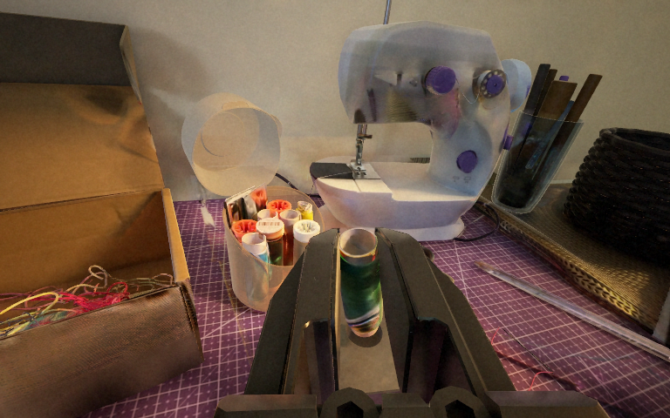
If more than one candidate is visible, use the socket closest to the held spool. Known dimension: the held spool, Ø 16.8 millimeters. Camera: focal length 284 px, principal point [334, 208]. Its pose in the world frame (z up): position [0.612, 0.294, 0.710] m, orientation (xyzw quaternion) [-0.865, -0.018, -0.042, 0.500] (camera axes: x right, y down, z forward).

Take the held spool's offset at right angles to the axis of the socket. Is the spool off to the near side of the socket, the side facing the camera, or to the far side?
near
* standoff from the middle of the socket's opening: 10.4 mm
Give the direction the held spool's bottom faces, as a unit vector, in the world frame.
[0.20, 0.19, -0.96]
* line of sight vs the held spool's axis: 27°
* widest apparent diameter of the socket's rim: 38 px
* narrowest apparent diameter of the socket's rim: 31 px
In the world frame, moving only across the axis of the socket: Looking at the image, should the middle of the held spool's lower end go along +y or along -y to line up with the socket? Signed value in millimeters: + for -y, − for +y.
-4.0
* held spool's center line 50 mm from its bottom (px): [358, 252]
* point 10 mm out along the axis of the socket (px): [367, 316]
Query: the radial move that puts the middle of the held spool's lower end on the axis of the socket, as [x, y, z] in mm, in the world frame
[1.8, 4.0, 0.0]
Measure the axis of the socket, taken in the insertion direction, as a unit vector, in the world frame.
[0.00, 0.00, -1.00]
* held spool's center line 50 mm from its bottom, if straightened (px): [383, 235]
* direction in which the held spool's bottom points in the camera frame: [0.11, 0.75, 0.65]
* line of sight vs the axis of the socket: 38°
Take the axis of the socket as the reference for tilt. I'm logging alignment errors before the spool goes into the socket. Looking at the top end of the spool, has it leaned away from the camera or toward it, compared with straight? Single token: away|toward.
toward
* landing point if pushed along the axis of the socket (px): [361, 337]
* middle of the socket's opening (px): [364, 330]
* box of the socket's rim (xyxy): [345, 315, 382, 347]
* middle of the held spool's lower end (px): [364, 323]
